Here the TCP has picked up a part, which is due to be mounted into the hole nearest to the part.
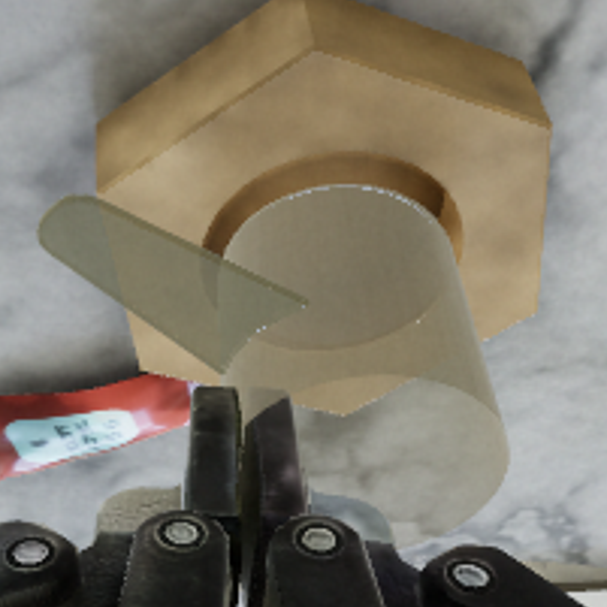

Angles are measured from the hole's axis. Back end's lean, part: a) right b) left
b

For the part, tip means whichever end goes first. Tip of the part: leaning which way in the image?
Right

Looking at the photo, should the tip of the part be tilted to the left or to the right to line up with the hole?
To the left.
